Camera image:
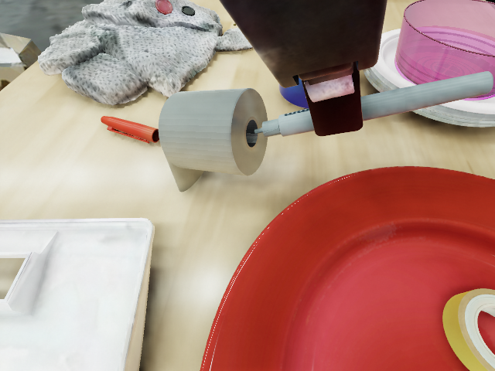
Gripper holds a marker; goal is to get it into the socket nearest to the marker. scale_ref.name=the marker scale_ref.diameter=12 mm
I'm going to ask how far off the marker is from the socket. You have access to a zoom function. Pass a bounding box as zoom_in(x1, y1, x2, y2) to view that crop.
zoom_in(240, 90, 340, 190)
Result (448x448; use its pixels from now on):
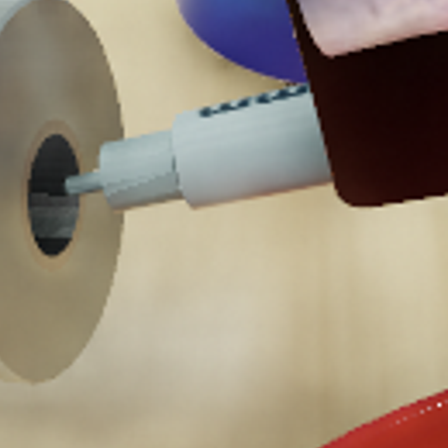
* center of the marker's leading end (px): [64, 188]
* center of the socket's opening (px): [55, 196]
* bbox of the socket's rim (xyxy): [27, 133, 80, 257]
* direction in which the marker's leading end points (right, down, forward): [-0.90, 0.10, 0.41]
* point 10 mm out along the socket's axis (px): [126, 198]
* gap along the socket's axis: 1.2 mm
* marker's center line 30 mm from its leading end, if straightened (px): [294, 195]
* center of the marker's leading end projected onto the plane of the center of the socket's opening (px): [55, 187]
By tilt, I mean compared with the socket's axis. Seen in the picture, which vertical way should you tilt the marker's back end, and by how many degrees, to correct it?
Down, 13°
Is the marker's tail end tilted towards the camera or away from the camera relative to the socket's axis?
away
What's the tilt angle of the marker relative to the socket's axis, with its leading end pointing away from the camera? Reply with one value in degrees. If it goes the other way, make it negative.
-4
